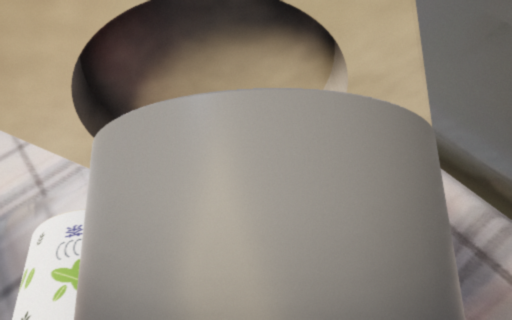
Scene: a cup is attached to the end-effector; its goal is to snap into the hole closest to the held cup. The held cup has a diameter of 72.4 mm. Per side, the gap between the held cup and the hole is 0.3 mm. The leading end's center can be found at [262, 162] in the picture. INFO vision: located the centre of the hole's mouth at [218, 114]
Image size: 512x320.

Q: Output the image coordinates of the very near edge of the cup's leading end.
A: [260, 86]
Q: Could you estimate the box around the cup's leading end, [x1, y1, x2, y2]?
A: [92, 86, 433, 191]
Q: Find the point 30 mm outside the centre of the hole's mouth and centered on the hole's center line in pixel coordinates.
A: [228, 213]
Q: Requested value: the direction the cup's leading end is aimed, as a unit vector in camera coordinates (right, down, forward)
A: [-0.02, -0.96, 0.28]
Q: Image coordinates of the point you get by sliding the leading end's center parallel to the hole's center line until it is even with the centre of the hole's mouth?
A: [251, 96]
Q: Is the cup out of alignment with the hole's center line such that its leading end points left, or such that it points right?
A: Right
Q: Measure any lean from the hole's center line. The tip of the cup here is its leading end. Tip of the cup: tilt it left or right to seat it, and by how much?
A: Left by 6.7°
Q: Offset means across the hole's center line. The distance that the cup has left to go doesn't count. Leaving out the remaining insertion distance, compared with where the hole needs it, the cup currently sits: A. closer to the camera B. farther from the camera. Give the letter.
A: A
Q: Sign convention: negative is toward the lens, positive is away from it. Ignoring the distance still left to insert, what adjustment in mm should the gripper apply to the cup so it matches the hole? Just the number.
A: 5.6
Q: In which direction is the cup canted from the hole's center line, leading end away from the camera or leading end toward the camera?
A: Toward
